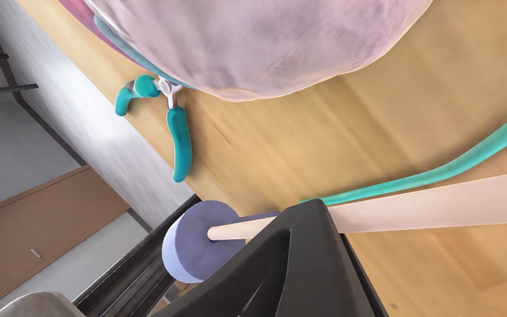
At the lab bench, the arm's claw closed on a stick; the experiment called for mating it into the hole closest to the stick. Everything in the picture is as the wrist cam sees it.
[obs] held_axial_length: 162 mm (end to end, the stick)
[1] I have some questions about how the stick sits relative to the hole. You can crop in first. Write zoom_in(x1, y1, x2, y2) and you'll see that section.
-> zoom_in(150, 190, 250, 290)
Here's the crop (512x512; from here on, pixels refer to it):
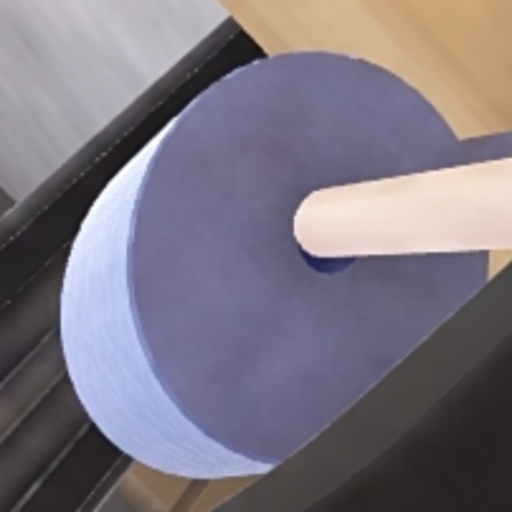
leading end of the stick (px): [312, 223]
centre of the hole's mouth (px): [329, 235]
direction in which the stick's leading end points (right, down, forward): [-0.60, 0.36, 0.71]
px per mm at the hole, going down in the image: 7.6

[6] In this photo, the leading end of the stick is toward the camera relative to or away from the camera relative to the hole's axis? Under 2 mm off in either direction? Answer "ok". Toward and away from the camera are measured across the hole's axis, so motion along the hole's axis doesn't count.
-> toward

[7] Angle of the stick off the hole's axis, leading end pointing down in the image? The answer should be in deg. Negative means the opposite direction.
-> -9

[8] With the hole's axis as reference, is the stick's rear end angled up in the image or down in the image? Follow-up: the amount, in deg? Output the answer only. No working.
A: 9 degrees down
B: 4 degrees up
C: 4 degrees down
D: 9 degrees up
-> A

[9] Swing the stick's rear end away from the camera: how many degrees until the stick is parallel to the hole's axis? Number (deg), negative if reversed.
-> 2

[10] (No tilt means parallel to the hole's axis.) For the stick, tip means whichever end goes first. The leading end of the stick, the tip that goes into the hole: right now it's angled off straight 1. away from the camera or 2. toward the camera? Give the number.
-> 1
